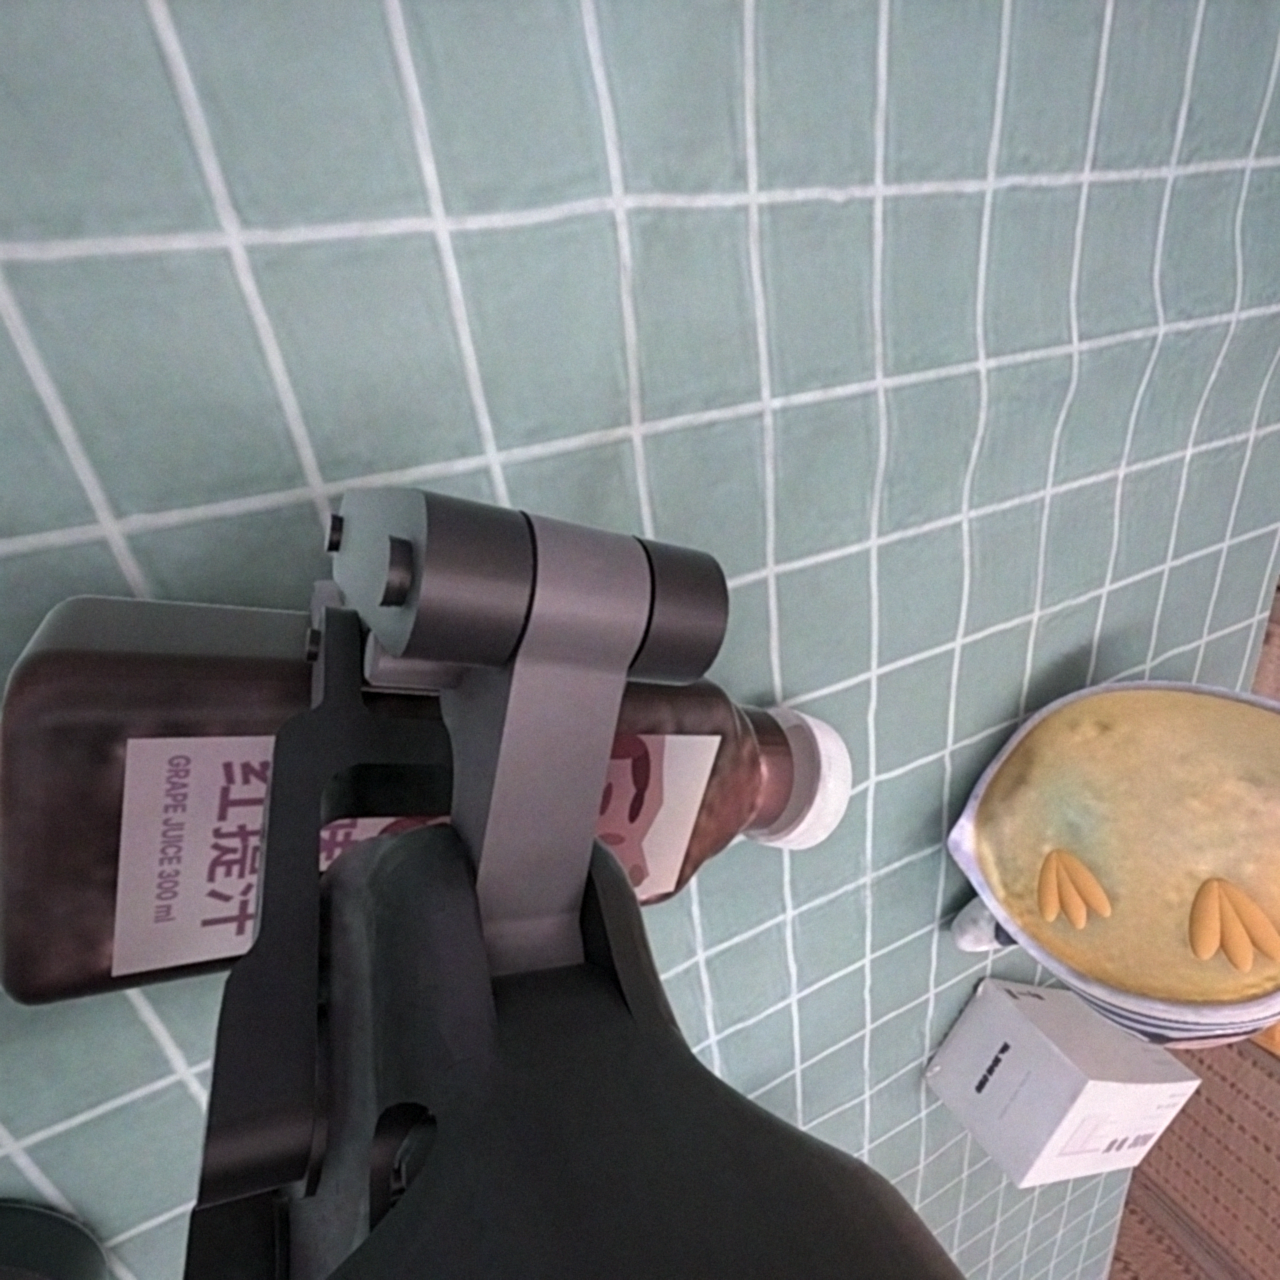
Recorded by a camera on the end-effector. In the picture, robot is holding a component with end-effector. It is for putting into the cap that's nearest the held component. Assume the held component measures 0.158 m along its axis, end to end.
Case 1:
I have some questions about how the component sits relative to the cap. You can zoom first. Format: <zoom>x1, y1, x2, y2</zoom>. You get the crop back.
<zoom>540, 620, 870, 950</zoom>
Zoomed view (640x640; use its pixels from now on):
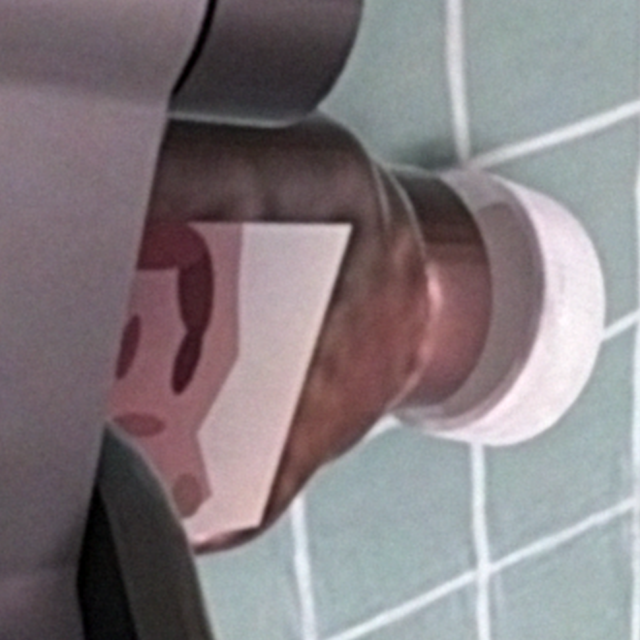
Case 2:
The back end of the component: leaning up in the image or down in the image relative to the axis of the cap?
Down
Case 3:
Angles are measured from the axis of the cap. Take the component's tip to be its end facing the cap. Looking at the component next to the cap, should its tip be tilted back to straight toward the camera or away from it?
Its tip should be tilted back toward the camera.
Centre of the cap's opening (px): (443, 298)
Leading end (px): (404, 286)
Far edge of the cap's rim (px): (368, 276)
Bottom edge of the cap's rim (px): (412, 416)
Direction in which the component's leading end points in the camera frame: [0.83, 0.08, 0.56]
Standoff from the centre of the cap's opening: 8.3 mm
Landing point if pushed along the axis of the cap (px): (444, 298)
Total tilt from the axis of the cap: 13°
